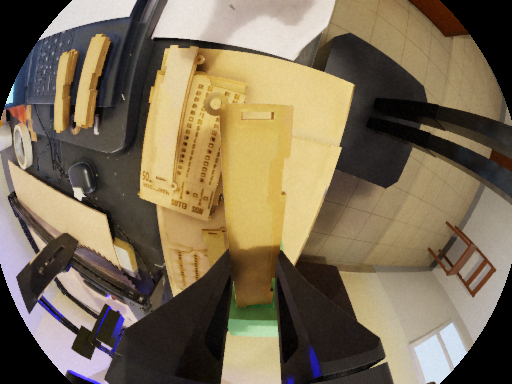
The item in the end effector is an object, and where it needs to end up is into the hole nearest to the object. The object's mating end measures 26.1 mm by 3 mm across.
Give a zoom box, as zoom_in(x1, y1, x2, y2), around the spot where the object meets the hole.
zoom_in(210, 190, 340, 320)
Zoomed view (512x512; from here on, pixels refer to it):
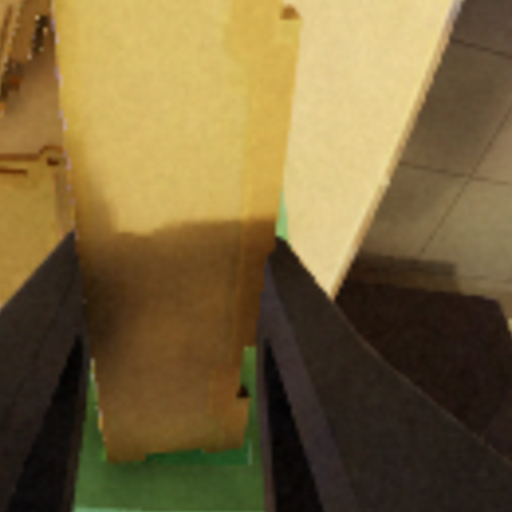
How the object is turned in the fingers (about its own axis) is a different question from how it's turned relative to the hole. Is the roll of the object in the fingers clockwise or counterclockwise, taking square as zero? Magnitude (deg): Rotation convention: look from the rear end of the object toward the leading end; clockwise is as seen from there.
counterclockwise, 9°
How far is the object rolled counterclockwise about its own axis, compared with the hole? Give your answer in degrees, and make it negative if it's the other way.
10
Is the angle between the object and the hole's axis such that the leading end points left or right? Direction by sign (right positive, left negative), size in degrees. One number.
-1
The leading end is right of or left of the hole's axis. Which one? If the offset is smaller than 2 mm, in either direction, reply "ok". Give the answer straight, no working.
ok
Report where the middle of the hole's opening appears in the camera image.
(176, 450)
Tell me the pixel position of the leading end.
(173, 450)
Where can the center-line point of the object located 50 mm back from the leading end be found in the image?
(175, 292)
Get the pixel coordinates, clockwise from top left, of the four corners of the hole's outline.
(102, 434), (251, 439), (252, 464), (99, 459)
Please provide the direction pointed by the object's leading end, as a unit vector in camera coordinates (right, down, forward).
[-0.01, 0.88, 0.47]
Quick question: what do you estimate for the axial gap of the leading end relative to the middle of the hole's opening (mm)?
0.7 mm
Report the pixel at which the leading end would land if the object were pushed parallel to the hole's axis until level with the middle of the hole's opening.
(173, 452)
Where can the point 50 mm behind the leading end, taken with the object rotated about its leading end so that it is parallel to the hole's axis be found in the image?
(171, 288)
